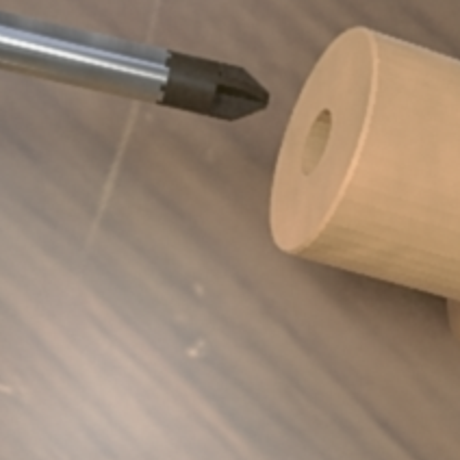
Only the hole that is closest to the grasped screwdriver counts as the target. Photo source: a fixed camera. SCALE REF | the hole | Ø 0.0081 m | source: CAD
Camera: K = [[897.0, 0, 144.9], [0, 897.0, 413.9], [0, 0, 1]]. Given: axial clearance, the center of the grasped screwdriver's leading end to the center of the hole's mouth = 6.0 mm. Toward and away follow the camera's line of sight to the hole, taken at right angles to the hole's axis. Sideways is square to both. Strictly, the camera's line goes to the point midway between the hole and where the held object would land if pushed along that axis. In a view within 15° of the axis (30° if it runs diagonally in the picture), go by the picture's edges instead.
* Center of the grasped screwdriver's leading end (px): [267, 101]
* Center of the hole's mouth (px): [315, 142]
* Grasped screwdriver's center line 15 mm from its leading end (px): [151, 75]
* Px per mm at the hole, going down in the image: 8.6
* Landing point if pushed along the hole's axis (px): [310, 115]
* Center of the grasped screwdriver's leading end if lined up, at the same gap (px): [271, 128]

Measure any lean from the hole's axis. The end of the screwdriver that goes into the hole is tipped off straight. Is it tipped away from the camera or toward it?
toward

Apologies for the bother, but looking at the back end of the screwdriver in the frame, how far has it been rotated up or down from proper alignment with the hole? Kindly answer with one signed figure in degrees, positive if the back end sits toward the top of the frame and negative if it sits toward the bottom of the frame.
-4.2°

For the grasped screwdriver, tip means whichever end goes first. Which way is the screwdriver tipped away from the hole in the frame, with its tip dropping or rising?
rising

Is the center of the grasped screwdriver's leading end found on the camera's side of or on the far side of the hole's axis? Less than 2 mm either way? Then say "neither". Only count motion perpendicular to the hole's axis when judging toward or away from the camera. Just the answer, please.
Far side

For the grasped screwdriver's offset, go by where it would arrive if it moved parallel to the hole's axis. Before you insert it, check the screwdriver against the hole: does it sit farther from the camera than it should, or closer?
Farther
